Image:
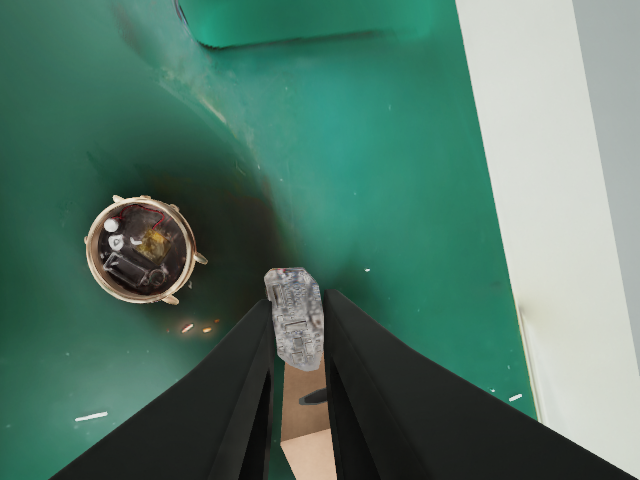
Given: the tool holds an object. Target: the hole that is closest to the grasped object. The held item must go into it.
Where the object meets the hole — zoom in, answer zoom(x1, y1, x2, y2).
zoom(110, 200, 390, 480)
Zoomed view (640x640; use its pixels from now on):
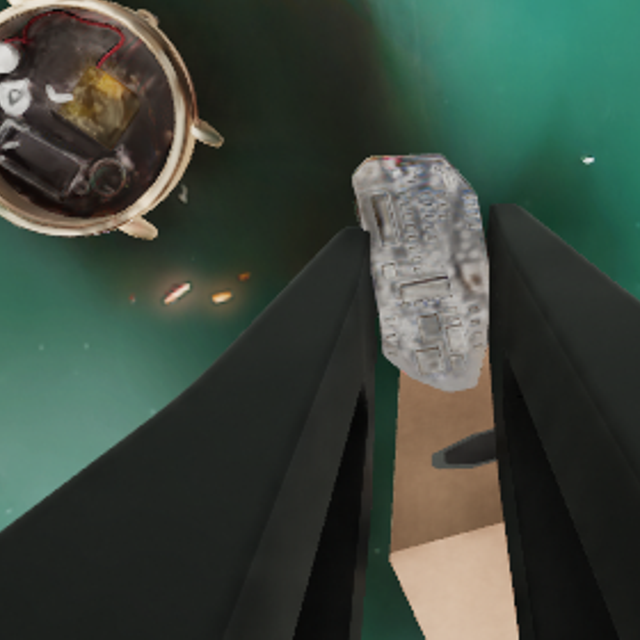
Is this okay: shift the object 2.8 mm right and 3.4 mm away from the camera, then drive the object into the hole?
No. Tilt the object's back end 6° left, pivoting on its leading end. Then make that move, and guide it straight in.
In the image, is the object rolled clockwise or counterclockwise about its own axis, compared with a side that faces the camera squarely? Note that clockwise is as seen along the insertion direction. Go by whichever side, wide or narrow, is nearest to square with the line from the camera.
clockwise
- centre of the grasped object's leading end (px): [456, 389]
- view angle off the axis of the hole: 45°
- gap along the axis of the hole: 12.7 mm
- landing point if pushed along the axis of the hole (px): [488, 474]
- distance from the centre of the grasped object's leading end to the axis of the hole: 4.5 mm
